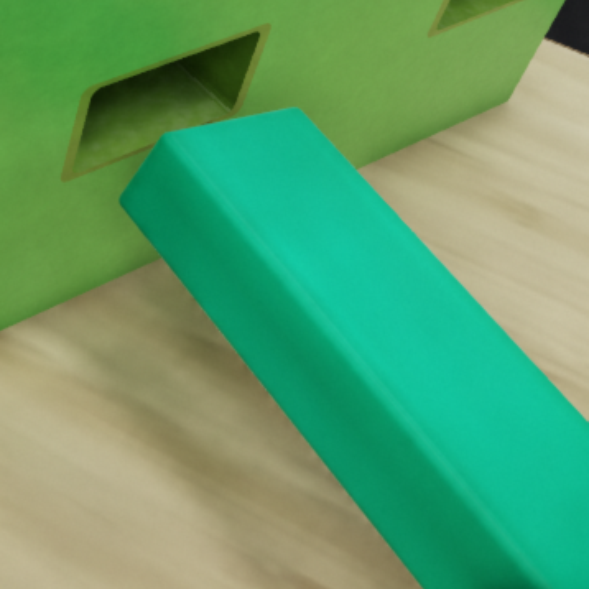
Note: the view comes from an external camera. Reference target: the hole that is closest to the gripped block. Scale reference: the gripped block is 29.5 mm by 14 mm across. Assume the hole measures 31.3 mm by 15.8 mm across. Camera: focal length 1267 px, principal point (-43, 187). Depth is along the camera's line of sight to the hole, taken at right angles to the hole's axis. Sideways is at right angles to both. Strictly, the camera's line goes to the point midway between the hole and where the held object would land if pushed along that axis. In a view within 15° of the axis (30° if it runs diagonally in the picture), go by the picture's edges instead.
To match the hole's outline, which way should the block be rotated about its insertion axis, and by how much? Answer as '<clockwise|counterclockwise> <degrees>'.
counterclockwise 13
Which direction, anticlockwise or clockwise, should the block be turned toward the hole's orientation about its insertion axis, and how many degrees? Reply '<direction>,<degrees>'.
anticlockwise,13
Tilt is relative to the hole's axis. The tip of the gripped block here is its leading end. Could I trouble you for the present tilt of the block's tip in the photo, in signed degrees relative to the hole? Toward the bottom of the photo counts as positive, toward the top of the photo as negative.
-6°
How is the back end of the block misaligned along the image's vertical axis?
Tilted down
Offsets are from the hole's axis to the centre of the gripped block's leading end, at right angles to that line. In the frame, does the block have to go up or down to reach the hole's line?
It has to go up in the frame.
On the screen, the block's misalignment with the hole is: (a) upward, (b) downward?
(b) downward
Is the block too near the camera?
No
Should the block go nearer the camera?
Yes
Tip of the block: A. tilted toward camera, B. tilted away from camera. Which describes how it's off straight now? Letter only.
A
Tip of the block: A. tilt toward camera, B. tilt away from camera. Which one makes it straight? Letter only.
B
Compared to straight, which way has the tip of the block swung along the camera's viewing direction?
Toward the camera
